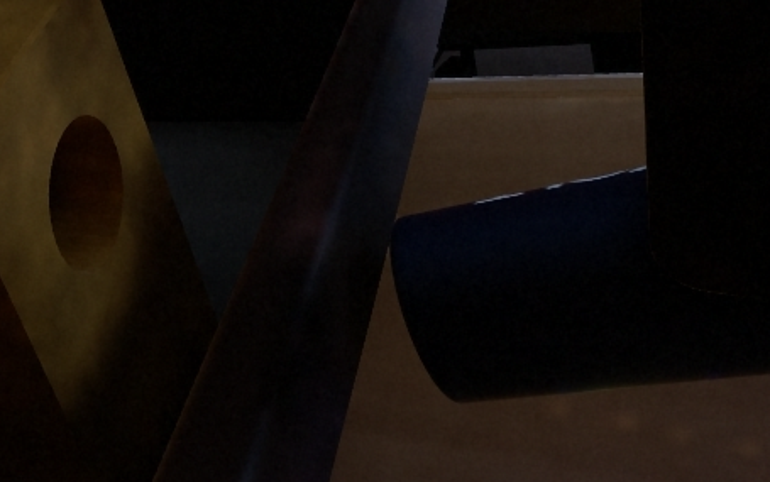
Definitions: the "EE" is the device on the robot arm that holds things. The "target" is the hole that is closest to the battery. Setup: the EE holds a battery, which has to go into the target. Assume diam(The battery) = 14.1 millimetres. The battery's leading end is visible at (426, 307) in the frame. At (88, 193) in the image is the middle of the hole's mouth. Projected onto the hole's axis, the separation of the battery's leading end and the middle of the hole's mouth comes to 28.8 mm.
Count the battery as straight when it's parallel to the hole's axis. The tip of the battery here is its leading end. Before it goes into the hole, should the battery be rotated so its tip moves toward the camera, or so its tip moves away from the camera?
It should be rotated so its tip moves toward the camera.

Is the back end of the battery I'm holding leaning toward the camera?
Yes.

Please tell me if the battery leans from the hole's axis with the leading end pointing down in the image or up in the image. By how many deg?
down, 15 deg

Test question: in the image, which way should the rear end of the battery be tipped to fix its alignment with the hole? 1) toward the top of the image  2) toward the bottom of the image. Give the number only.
2

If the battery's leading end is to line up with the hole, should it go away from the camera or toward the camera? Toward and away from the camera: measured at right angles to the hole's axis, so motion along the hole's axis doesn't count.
toward

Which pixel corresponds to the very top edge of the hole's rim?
(91, 115)

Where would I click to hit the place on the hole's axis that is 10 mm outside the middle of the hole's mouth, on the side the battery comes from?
(187, 198)

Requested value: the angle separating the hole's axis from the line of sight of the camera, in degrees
62 deg

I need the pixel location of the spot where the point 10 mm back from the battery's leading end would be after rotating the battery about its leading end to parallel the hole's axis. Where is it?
(577, 324)

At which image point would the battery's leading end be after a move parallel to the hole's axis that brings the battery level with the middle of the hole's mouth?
(98, 271)
